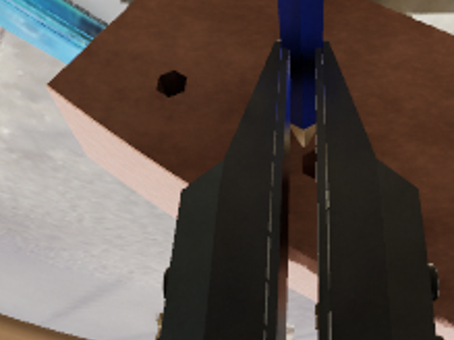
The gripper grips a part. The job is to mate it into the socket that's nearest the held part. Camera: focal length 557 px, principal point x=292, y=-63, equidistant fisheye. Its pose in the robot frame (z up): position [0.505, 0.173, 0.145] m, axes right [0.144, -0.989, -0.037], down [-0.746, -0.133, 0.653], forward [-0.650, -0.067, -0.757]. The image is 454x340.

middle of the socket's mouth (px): x=318, y=164
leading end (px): x=304, y=145
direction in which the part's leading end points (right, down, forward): [0.03, 0.77, 0.64]
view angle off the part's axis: 29°
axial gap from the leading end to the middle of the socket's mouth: 13.8 mm
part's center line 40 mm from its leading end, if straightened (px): x=307, y=29
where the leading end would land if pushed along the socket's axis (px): x=303, y=171
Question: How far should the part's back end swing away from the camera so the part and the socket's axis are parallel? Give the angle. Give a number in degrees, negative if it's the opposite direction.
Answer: -1
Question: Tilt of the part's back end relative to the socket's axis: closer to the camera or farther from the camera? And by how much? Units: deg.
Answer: farther, 1°
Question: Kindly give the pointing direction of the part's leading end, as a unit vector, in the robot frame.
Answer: [-0.98, -0.17, 0.02]
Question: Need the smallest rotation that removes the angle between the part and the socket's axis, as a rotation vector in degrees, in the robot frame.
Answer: [0, -1, -1]
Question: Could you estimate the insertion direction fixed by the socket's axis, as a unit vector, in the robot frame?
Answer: [-0.99, -0.15, 0.00]
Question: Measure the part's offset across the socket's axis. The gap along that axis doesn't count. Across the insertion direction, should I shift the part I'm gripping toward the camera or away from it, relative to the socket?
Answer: I should shift it away from the camera.
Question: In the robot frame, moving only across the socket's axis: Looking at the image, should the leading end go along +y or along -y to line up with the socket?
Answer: -y
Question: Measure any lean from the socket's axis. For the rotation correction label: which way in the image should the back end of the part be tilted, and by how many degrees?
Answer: Right, 2°
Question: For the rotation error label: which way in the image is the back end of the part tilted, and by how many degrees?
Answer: Left, 2°
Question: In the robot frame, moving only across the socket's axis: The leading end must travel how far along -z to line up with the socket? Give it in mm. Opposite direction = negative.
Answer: 2.1
